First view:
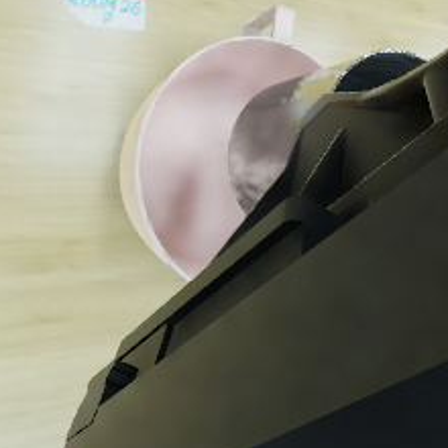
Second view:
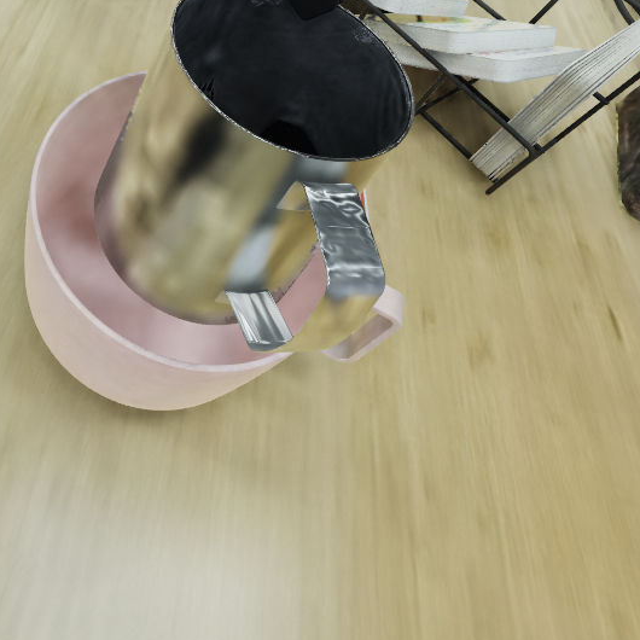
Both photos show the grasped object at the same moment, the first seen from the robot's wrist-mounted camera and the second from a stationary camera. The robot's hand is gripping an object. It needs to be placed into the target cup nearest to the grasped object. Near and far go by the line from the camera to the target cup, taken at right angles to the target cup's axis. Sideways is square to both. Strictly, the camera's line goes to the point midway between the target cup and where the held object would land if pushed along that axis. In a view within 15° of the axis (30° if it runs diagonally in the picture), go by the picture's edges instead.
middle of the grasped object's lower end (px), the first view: [298, 157]
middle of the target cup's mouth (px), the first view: [266, 157]
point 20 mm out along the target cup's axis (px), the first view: [285, 156]
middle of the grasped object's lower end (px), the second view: [196, 221]
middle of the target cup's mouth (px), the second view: [197, 194]
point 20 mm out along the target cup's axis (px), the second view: [213, 166]
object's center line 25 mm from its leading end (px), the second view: [219, 182]
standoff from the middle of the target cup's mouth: 5.5 mm
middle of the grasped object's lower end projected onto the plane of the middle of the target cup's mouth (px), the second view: [192, 228]
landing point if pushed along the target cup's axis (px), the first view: [292, 157]
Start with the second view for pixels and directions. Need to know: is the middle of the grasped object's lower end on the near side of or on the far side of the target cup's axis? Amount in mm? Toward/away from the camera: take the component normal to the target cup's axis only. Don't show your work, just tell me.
14.0 mm to the near side
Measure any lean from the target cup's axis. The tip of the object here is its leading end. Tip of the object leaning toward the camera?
Yes
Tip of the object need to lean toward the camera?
No
